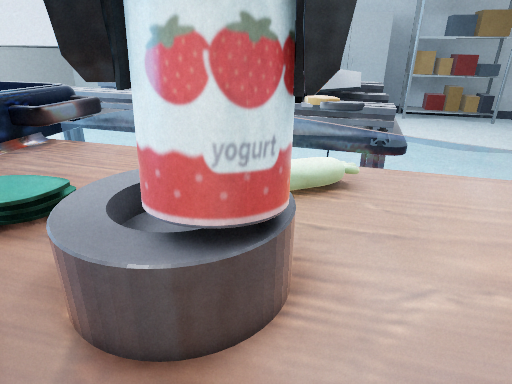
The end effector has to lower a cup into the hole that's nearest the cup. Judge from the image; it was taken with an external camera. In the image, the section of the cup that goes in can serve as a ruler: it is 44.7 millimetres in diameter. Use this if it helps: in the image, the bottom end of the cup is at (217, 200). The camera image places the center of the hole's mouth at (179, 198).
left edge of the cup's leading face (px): (142, 203)
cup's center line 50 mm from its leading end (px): (214, 24)
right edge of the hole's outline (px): (247, 194)
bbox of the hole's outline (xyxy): [105, 175, 247, 232]
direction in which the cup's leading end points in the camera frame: [-0.02, 0.95, 0.30]
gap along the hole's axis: 5 mm
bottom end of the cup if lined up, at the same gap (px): (178, 186)
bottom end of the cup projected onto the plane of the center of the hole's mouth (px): (217, 213)
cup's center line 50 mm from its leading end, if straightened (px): (211, 22)
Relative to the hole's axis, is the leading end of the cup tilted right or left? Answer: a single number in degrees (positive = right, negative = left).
-1
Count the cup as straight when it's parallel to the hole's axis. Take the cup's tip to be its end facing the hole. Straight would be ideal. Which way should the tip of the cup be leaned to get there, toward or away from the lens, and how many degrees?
Away from the lens, 5°
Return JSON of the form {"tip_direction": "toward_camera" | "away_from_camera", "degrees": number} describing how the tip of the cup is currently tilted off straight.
{"tip_direction": "toward_camera", "degrees": 5}
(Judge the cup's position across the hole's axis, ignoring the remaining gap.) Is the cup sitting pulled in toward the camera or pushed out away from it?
Pulled in toward the camera, 14 mm.
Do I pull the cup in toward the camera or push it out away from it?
Push it out away from the camera, 14 mm.
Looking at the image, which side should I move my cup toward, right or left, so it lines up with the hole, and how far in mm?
Left, 12 mm
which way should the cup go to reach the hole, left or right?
left
